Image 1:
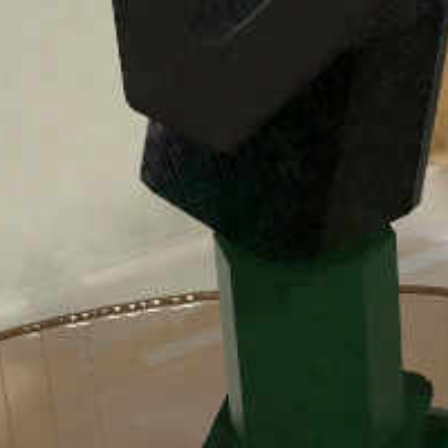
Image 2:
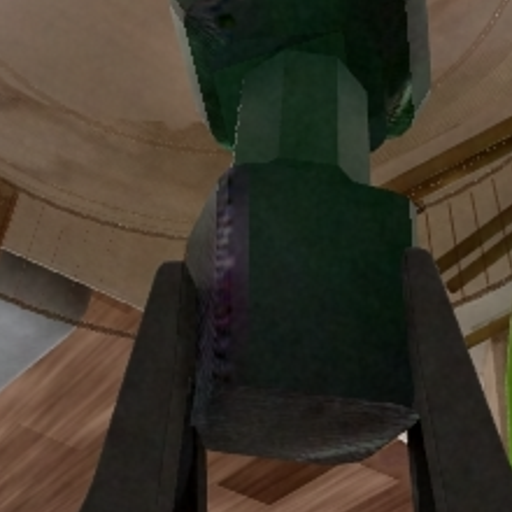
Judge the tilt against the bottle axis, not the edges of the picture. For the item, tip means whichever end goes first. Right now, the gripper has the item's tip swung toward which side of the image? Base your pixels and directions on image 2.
Left
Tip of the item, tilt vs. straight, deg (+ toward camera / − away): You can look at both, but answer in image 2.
12°
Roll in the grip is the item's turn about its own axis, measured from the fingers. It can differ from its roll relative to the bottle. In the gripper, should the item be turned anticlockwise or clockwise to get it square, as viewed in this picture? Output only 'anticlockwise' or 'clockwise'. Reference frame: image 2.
anticlockwise
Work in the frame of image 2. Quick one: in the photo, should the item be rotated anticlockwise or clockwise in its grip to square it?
It should be rotated anticlockwise in its grip.
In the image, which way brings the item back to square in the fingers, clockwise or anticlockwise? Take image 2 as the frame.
anticlockwise
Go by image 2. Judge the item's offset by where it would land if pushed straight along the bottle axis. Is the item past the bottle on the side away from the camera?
No
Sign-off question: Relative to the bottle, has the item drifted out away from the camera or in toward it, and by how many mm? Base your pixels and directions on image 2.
In toward the camera, 3 mm
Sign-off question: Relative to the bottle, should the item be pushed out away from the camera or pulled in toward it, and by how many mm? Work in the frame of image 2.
Out away from the camera, 3 mm
